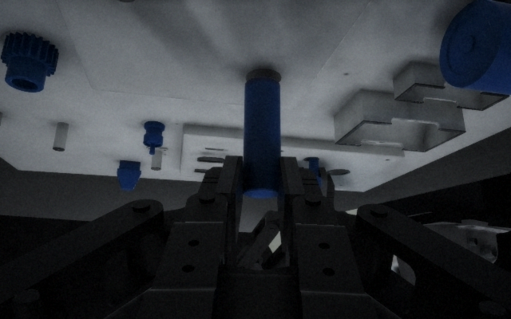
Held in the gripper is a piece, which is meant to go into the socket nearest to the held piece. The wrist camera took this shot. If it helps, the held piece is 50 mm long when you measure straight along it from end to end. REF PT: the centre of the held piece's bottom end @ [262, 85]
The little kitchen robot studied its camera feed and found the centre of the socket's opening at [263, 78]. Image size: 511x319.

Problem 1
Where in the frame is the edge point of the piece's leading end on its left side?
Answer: [244, 85]
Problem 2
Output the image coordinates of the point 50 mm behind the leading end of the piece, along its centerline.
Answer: [261, 193]
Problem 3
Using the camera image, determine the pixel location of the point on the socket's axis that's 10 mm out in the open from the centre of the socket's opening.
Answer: [263, 97]
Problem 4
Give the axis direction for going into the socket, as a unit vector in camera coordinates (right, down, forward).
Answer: [0.01, -0.95, 0.30]
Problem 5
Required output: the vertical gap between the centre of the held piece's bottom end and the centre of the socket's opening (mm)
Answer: 7 mm
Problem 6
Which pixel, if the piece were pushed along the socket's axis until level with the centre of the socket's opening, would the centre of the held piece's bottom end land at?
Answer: [262, 71]
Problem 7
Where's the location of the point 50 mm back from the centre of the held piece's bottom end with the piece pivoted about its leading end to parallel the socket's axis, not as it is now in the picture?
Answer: [261, 193]
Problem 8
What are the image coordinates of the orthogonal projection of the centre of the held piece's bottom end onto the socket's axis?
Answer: [263, 91]
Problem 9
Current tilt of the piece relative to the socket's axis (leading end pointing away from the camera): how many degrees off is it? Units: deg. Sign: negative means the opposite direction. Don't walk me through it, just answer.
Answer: 0
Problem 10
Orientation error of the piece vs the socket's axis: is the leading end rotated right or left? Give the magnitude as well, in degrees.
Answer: 0°
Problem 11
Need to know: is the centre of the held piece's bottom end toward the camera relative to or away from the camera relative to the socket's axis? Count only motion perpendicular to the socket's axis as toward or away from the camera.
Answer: Toward
